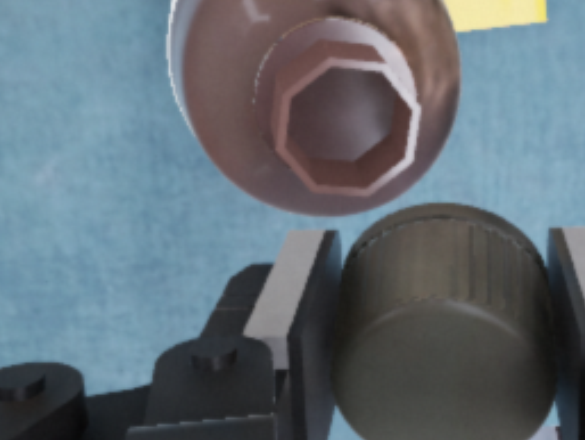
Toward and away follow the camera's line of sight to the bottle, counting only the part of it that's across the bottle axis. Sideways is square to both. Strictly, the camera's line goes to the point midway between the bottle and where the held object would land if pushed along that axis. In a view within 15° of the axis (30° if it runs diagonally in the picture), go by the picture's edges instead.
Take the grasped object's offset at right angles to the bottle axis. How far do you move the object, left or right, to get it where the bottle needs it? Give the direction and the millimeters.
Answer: 1.3 mm left
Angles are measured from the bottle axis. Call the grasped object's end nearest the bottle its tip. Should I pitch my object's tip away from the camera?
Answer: Yes.
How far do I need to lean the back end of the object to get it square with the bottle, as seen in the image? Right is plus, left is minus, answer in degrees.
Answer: 19°
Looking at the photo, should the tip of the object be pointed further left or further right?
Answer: It should be pointed further left.
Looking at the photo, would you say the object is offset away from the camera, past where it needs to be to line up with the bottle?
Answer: Yes
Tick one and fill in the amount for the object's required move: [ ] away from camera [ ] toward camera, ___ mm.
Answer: Toward camera, 15.8 mm
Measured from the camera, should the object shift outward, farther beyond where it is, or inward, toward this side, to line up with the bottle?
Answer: Inward
